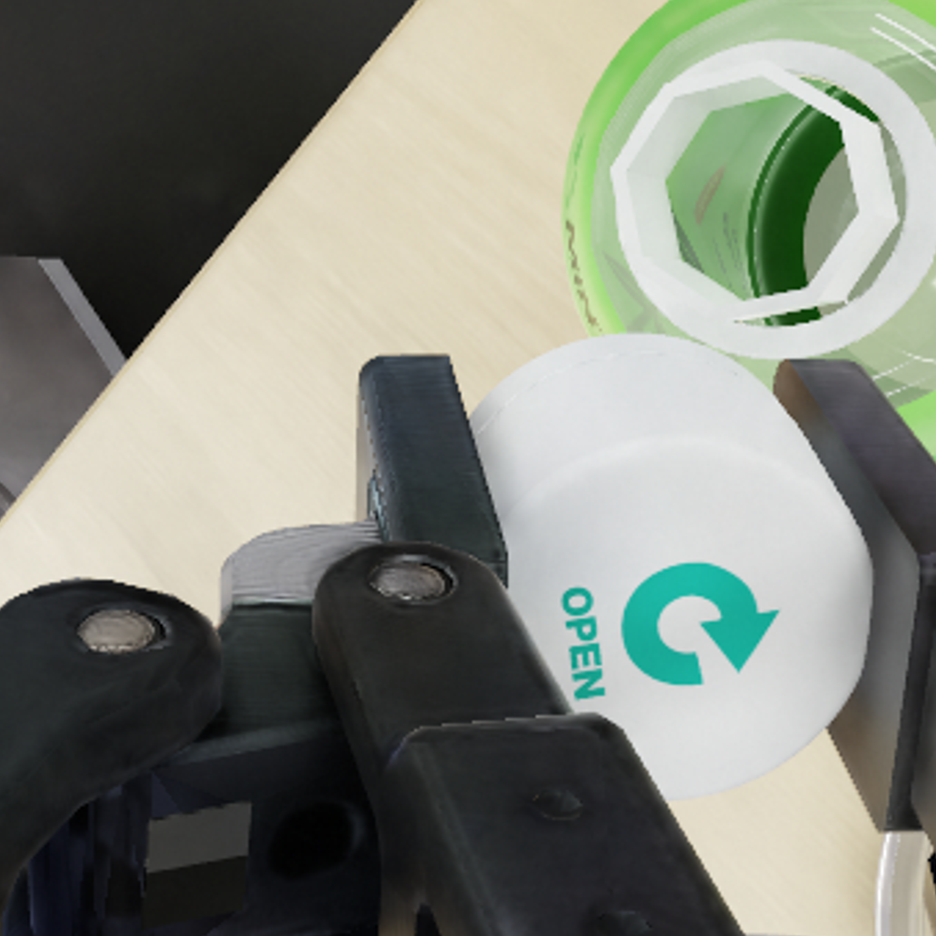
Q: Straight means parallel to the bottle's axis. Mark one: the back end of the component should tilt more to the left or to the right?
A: left

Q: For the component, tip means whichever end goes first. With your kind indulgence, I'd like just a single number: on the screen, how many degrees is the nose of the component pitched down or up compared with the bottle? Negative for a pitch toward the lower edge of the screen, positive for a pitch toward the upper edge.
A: +19°

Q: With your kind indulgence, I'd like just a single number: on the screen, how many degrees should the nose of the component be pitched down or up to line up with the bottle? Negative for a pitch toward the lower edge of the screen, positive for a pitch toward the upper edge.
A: -19°

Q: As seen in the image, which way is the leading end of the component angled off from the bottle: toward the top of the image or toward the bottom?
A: top

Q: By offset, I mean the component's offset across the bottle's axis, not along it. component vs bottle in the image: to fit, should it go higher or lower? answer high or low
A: high

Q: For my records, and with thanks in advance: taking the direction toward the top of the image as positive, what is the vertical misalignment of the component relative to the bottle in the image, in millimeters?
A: -26.5 mm

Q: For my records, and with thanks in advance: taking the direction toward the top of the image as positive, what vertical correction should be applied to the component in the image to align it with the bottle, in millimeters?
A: +26.5 mm

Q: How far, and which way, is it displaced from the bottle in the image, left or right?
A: 4.0 mm left

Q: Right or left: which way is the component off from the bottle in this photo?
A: It's off to the left.
